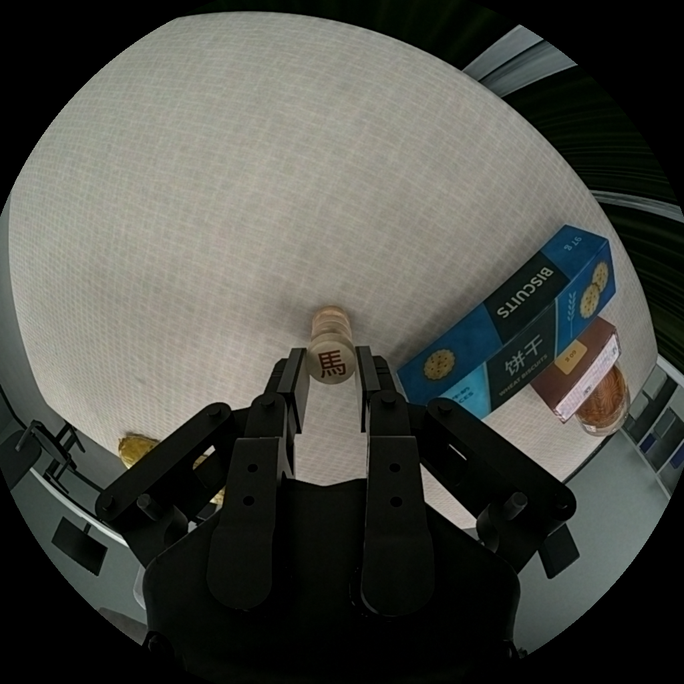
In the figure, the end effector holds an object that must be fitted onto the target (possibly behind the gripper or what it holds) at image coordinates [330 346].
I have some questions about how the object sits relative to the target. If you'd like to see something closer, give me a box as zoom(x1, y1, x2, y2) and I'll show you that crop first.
zoom(290, 290, 390, 390)
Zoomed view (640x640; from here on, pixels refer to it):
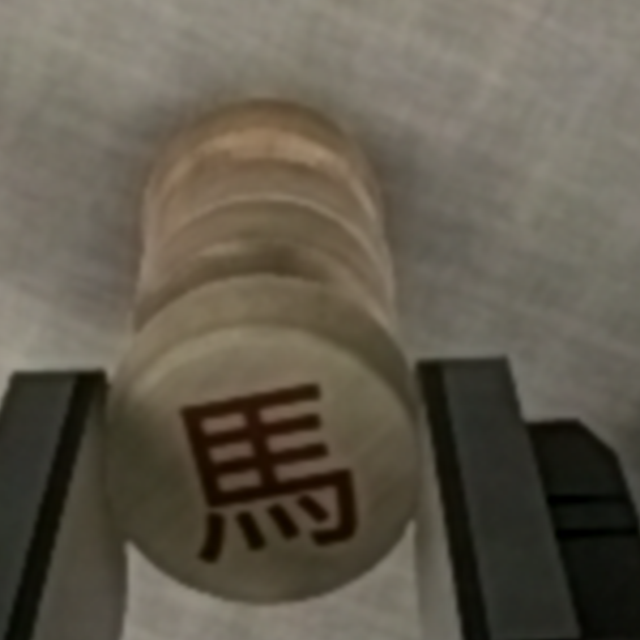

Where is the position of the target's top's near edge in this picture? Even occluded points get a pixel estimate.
(265, 241)

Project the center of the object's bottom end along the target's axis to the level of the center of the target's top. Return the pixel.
(268, 307)

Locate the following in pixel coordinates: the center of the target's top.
(262, 363)

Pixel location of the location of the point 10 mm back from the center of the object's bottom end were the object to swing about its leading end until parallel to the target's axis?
(263, 479)

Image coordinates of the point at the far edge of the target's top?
(259, 475)

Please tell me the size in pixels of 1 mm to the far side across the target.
9.5

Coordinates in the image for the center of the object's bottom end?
(265, 409)

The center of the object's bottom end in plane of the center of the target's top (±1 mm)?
No

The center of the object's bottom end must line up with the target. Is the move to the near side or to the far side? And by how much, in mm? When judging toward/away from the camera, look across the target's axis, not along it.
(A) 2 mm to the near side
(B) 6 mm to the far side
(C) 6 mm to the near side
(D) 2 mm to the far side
B

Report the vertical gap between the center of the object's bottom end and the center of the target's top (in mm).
18

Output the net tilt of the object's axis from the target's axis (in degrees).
2
